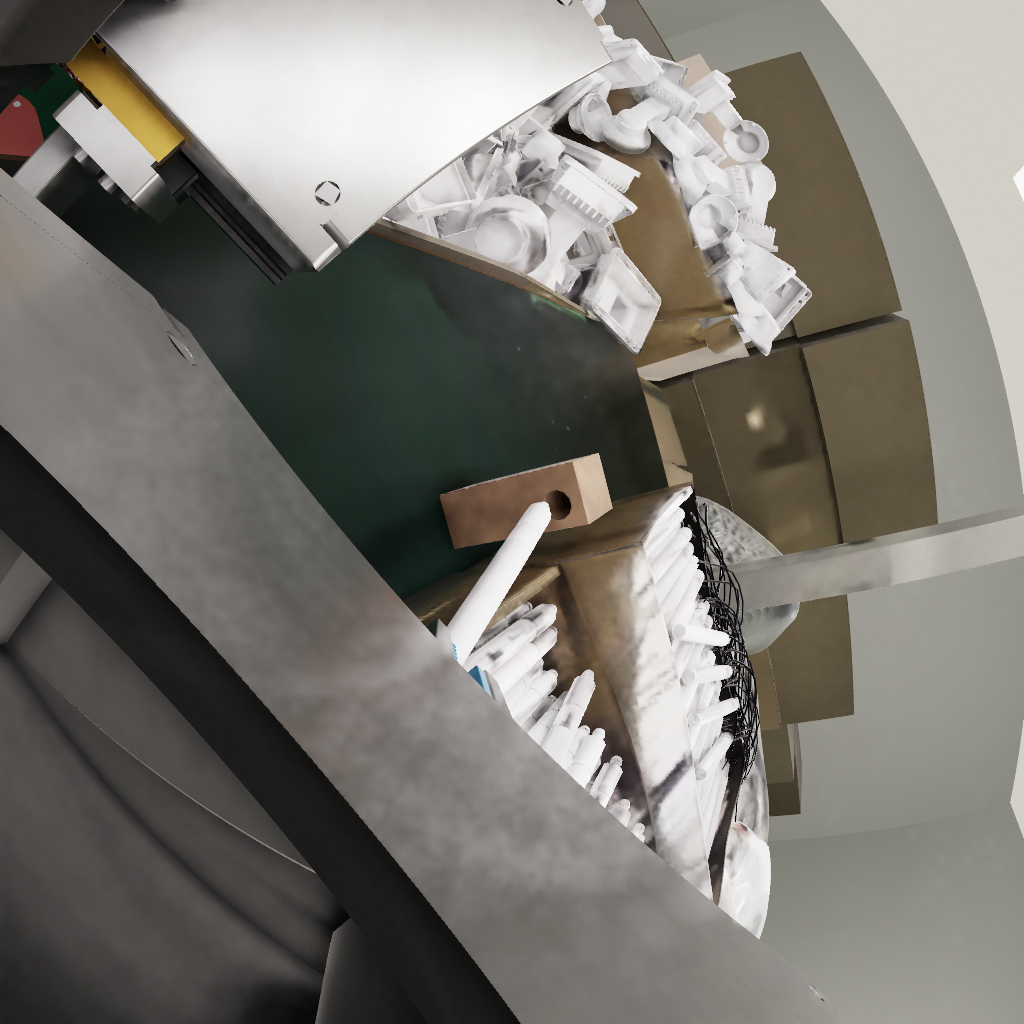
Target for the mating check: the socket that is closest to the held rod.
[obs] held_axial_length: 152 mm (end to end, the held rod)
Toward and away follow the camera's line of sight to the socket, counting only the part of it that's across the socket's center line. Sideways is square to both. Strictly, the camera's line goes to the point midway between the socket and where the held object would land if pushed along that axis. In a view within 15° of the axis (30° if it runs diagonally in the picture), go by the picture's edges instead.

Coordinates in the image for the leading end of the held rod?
(543, 506)
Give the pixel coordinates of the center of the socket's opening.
(557, 505)
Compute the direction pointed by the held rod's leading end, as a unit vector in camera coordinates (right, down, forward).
[0.32, -0.43, 0.85]
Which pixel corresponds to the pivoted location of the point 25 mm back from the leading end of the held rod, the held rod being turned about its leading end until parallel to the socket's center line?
(519, 518)
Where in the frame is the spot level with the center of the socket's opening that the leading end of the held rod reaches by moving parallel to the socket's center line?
(563, 497)
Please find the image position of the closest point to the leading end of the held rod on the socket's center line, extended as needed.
(537, 515)
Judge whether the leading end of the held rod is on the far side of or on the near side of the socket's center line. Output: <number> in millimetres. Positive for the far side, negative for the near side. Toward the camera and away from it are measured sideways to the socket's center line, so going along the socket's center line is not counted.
-5.4
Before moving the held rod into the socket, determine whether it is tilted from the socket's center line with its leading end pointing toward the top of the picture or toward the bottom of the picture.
Up
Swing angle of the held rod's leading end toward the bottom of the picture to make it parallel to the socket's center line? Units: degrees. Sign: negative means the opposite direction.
15.1
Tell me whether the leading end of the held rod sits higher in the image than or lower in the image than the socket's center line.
Higher
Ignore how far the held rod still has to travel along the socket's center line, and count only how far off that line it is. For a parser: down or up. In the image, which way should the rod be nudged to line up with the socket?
down
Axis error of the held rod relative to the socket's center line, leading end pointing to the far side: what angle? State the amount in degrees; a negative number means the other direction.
1.1
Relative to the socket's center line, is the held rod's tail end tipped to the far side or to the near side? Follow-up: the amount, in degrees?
1.1 degrees to the near side
